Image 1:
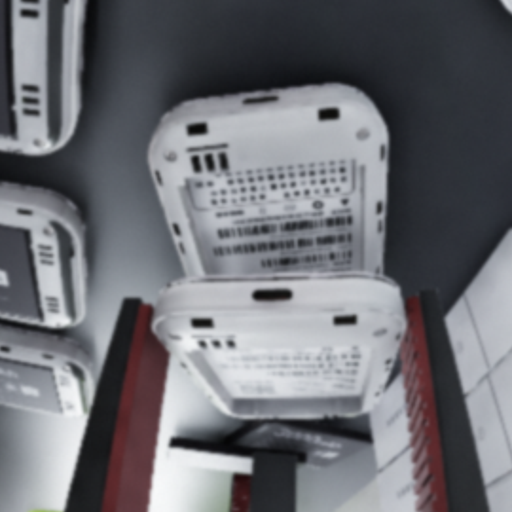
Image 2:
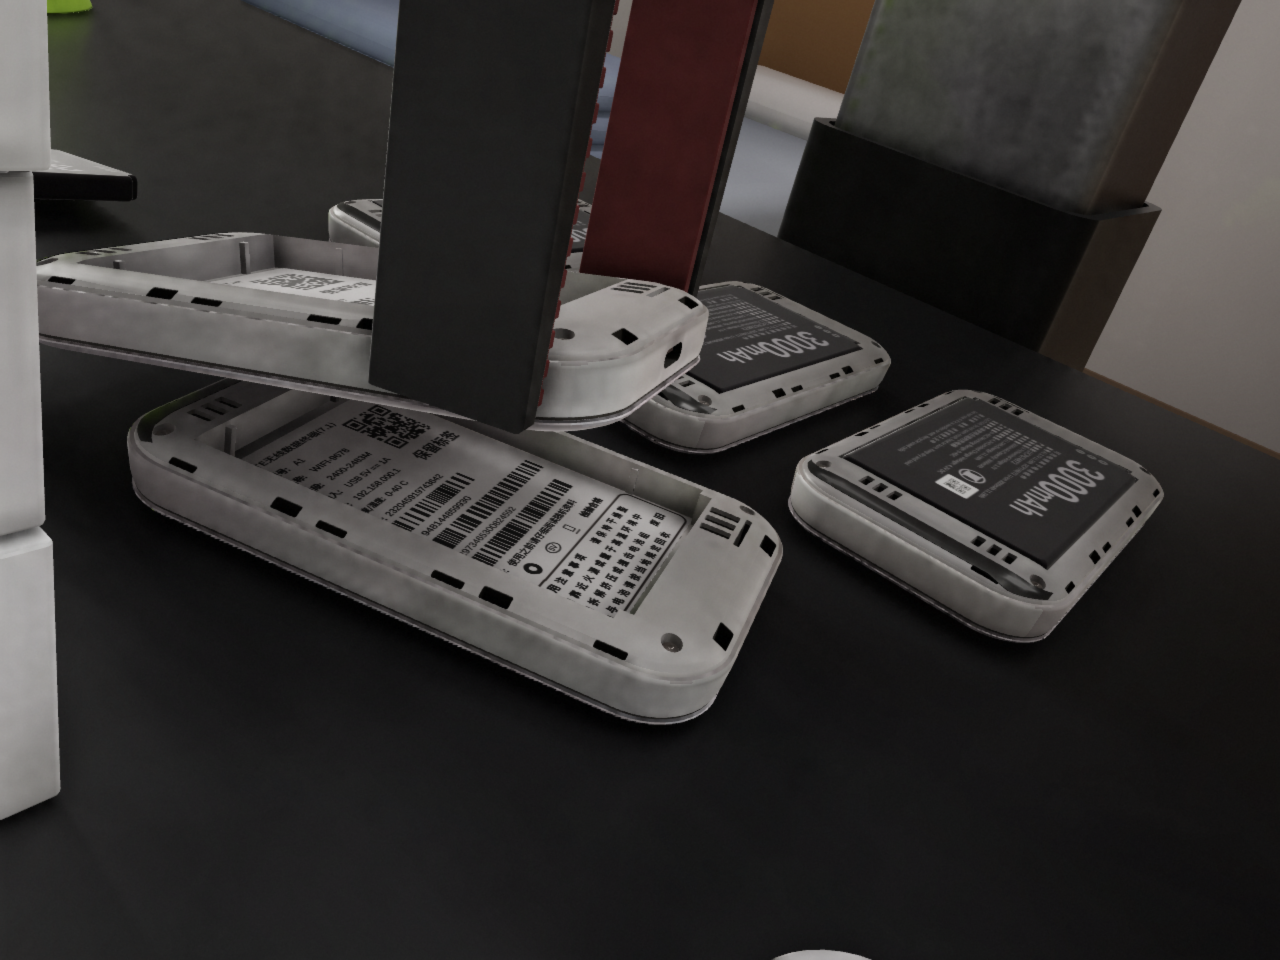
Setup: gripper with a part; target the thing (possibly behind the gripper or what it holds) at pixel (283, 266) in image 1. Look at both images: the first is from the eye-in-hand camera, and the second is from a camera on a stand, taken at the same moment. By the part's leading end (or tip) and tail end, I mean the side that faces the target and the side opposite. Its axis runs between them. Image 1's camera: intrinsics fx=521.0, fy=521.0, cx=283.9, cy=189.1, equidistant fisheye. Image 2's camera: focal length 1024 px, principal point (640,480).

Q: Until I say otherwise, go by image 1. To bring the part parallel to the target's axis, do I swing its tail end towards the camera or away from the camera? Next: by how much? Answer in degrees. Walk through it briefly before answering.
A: If it were straight, the part would be seen about 58° from end-on
It's seen about 70° from end-on
Its tail end leans 70 - 58 = 12° away from the camera, so its leading end points towards the camera
=> 12° towards
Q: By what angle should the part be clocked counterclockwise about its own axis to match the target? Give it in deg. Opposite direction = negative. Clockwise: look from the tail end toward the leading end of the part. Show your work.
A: Across its leading end, its midline runs from (199,345) to (381,341)
Matched to the target, that would run from (199,346) to (381,341)
So it's rolled about 1° clockwise
=> 1
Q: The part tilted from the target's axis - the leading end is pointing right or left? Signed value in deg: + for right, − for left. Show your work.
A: Leading end at (289,345)
10 mm back along its center line: (289,374)
If it were straight, that would be at (291,371)
The difference has a component of 2.2 px left
At about 3.21 px/mm, that's 2.2 / 3.21 = 0.7 mm
Its tail end leans asin(0.7 / 10) = 4° that way, so its leading end points right
=> 4
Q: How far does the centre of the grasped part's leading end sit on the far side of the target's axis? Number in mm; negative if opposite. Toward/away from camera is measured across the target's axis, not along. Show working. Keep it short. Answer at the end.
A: Image 1: leading end at (289,345), target at (283,266)
Image 2: leading end at (376,354), target at (477,470)
Let g be the gap along the axis, d the offset away from image 1's camera, and s the offset to the right in image 1
s ≈ -0.1 mm
In image 1 it looks 25.7 mm out along the axis: 0.75 g + 0.66 d = 25.7
In image 2 it looks -21.2 mm across the axis (right is positive): -0.91 d - 0.42 s = -21.2
Solving: g = 13.7 mm, d = 23.3 mm
=> 23.3
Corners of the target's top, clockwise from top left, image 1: (147,137), (380,111), (371,345), (222,360)
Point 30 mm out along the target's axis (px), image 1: (289,349)
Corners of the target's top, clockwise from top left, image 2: (113,421), (322,331), (784,512), (703,674)
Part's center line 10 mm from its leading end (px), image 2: (375,297)
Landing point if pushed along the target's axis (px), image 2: (367,422)
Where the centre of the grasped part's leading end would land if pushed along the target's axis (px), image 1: (286,311)
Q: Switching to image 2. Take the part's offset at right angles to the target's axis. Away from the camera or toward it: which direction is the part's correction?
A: Toward the camera.
